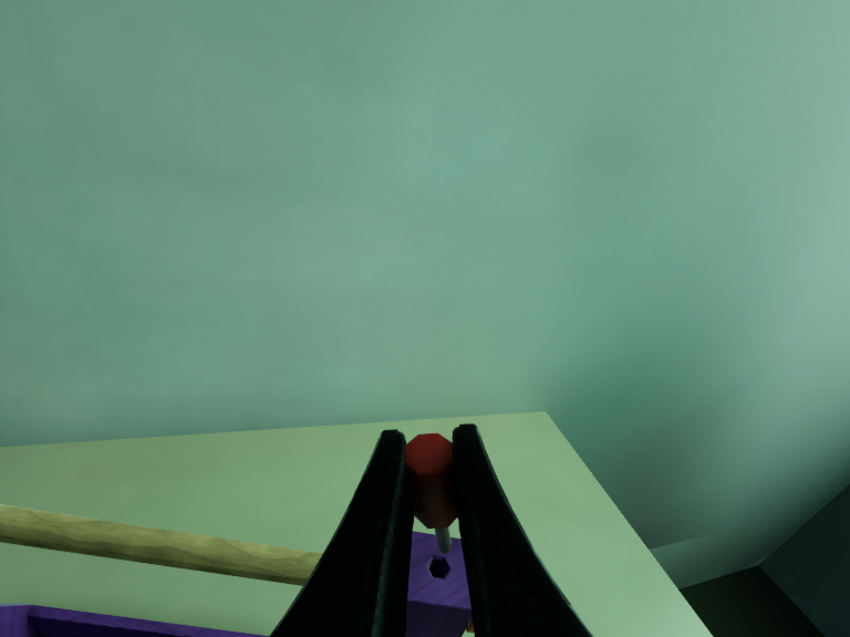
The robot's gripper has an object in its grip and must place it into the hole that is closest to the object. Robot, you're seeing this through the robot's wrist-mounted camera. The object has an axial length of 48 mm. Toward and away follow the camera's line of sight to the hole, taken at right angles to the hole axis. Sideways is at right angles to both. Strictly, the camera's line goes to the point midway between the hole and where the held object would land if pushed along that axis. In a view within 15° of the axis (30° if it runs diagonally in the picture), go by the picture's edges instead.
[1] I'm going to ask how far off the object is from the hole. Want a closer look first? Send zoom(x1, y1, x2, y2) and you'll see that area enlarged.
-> zoom(400, 460, 530, 590)
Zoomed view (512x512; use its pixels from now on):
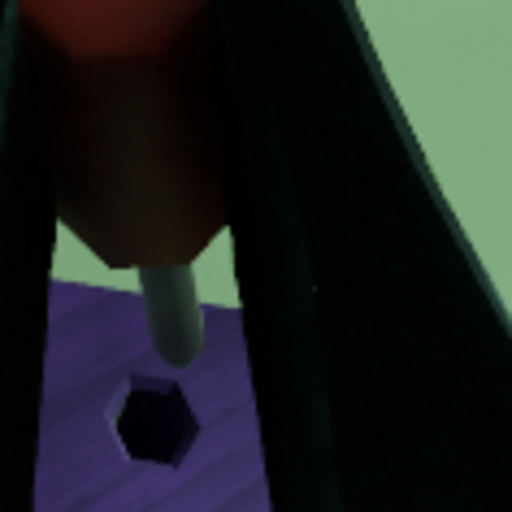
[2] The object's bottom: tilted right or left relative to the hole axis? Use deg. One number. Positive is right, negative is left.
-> +16
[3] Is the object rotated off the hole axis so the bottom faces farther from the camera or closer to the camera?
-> Farther
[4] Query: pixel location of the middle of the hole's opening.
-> [151, 419]
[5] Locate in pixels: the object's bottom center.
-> [181, 356]
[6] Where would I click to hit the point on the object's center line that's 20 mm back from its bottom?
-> [155, 215]
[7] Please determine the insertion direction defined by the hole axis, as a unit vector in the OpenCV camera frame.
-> [-0.22, 0.85, 0.49]
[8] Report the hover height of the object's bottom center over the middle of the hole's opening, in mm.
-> 9.5
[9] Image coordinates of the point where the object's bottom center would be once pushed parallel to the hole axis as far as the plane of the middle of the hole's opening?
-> [153, 421]
